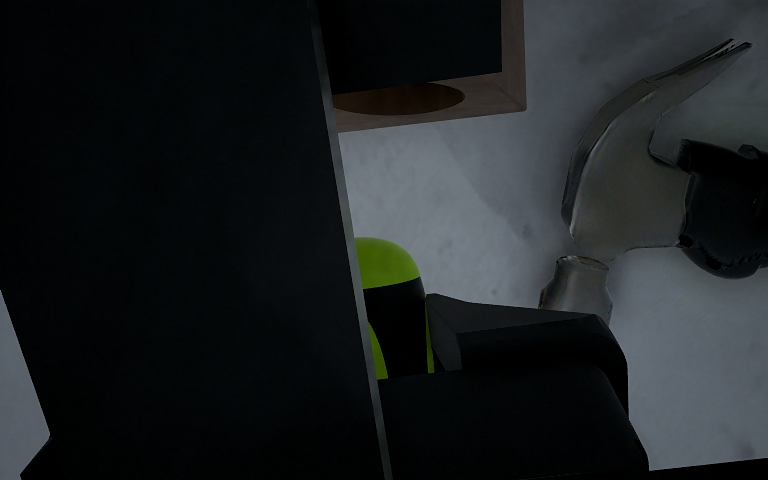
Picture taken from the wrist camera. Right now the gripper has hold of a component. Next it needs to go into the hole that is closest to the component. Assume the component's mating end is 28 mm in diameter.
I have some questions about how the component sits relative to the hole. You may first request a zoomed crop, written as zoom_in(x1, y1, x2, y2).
zoom_in(250, 0, 620, 370)
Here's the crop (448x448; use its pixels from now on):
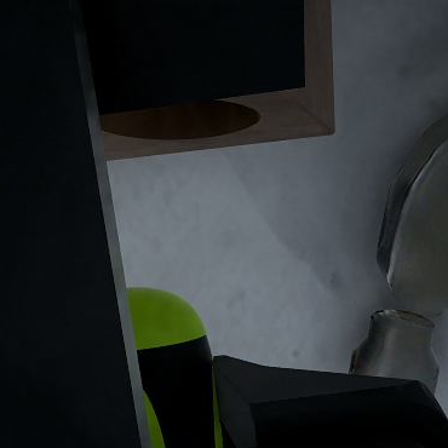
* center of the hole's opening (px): x=176, y=120
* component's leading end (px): x=128, y=287
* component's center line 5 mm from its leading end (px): x=132, y=315
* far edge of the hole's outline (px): x=174, y=139
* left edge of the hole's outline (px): x=92, y=122
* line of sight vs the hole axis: 76°
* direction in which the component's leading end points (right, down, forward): [-0.11, -0.99, -0.08]

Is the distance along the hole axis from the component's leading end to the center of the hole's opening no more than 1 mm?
no
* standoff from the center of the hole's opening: 28.7 mm
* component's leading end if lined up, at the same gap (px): x=179, y=284
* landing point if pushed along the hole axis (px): x=126, y=127

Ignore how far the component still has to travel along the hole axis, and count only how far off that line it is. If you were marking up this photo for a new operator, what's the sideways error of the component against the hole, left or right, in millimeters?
Left, 8.9 mm

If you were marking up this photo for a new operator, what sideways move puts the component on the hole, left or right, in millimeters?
Right, 8.9 mm

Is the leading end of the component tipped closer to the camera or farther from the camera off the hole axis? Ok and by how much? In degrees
closer, 8°

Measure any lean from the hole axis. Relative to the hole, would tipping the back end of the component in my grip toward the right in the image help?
No

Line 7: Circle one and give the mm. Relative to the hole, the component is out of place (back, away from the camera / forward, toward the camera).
Back, away from the camera, 4.0 mm
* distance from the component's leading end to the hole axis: 9.7 mm
